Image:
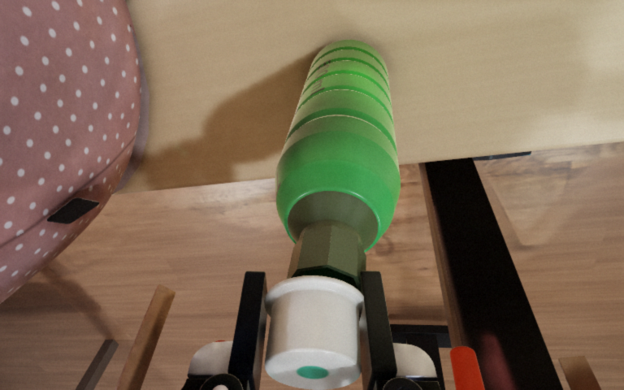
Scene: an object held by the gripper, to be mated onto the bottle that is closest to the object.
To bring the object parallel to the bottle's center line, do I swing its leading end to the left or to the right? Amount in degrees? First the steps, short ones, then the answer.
Leading end at [315, 304]
20 mm back along its center line: [312, 361]
If it were straight, that would be at [308, 358]
The difference has a component of 4.8 px to the right
At about 3.2 px/mm, that's 4.8 / 3.2 = 1.5 mm
Its rear end leans asin(1.5 / 20) = 4° that way, so its leading end points to the left
Final answer: 4° right
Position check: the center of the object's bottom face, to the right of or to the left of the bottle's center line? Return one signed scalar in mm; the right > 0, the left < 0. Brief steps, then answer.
Leading end at [315, 304], bottle at [325, 291]
Gap along the axis ≈ 5.6 mm
Pushed straight on, it lands at [317, 291]
Its miss has a component of 8.0 px to the left
Scale that way ≈ 2.75 px/mm
Offset = 8.0 / 2.75 = 2.9 mm
Final answer: -2.9
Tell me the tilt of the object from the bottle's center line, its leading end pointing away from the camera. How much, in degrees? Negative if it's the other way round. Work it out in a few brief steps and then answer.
Leading end at [315, 304]
20 mm back along its center line: [312, 361]
If it were straight, that would be at [308, 358]
The difference has a component of 2.7 px further from the camera
At about 1.61 px/mm, that's 2.7 / 1.61 = 1.7 mm
Its rear end leans asin(1.7 / 20) = 5° that way, so its leading end points nearer to the camera
Final answer: -5
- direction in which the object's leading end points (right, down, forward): [0.05, -0.69, 0.72]
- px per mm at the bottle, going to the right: 2.8
